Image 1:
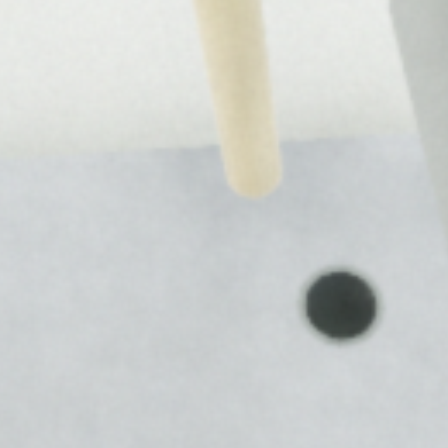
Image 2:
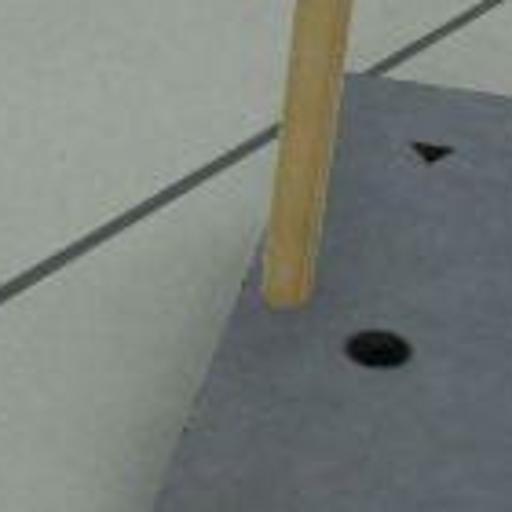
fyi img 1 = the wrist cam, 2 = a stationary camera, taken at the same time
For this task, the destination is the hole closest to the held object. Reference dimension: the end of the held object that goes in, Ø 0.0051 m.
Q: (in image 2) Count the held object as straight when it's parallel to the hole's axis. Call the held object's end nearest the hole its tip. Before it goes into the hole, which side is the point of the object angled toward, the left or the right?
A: It's angled toward the left.
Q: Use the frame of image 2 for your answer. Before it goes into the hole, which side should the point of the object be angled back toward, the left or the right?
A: It should be angled back toward the right.
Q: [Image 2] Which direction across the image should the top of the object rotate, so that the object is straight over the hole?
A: Left
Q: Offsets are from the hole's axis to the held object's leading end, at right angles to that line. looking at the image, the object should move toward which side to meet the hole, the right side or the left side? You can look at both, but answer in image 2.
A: the right side
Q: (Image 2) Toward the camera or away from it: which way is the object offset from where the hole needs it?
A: Toward
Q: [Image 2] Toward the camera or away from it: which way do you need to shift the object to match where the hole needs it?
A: Away
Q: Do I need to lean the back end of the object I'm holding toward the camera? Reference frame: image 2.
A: No.
